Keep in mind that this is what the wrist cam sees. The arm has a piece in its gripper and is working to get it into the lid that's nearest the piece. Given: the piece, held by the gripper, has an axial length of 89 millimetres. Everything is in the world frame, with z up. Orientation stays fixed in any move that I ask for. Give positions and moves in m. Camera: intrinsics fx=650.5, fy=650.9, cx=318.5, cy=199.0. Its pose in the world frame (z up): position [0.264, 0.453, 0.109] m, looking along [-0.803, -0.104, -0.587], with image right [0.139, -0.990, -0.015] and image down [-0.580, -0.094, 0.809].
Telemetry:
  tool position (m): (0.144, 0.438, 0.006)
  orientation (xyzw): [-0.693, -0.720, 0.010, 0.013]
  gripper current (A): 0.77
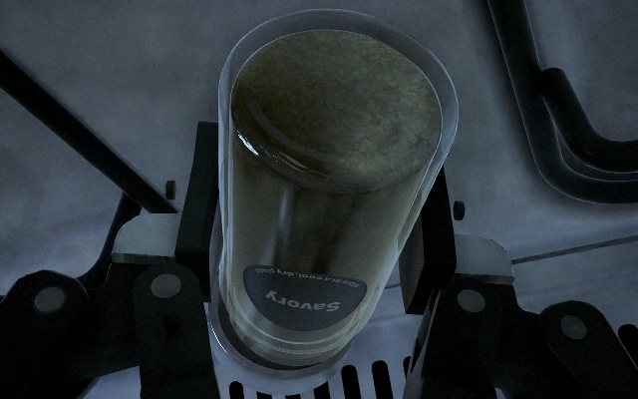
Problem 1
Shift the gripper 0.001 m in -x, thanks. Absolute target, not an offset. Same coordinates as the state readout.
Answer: (0.143, 0.438, 0.006)

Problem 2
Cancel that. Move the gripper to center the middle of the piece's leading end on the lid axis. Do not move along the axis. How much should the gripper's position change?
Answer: (0.000, 0.002, 0.000)
